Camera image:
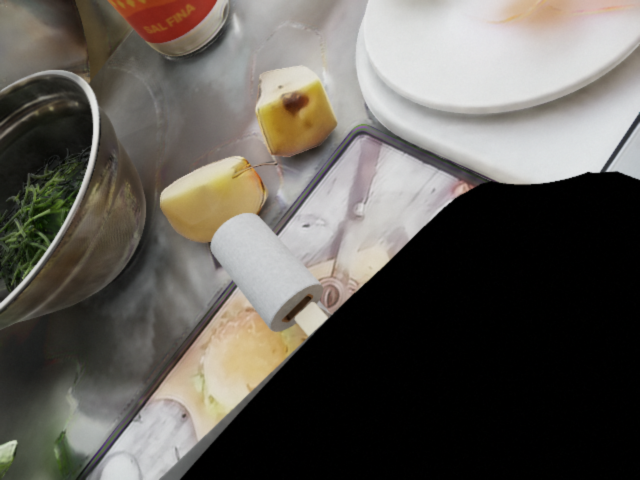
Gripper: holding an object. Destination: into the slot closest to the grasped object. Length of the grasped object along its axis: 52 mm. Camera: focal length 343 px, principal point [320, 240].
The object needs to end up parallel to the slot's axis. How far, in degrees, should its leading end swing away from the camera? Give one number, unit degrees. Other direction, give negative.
0
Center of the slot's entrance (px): [298, 308]
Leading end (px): [303, 309]
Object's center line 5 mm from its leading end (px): [310, 318]
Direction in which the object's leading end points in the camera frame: [-0.63, -0.64, 0.44]
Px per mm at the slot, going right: 2.3
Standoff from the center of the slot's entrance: 2.3 mm
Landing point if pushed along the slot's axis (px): [300, 306]
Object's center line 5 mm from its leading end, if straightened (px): [310, 318]
